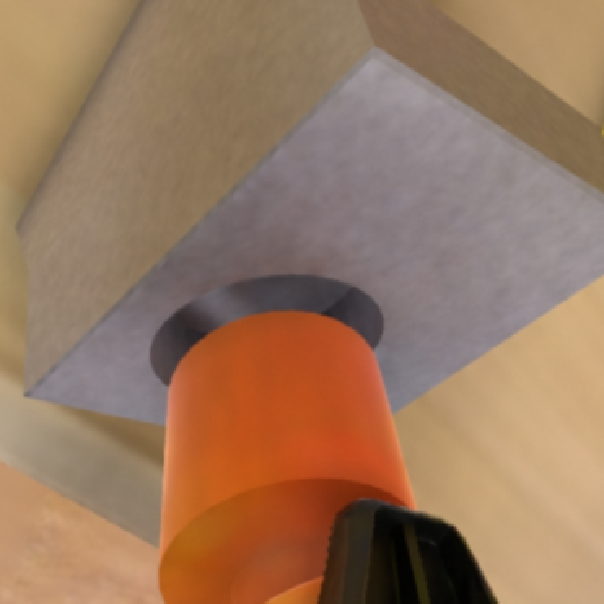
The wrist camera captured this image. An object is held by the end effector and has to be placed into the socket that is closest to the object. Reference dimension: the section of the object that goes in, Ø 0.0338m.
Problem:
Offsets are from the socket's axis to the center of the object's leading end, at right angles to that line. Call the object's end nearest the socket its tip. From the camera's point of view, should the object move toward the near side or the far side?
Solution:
Toward the near side.
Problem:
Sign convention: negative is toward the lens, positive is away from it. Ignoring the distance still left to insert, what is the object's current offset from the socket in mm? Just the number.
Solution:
2
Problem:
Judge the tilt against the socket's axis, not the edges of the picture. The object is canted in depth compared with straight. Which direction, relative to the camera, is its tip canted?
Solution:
Away from the camera
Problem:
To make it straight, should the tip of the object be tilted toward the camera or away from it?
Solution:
The tip should be tilted 16° toward the camera.
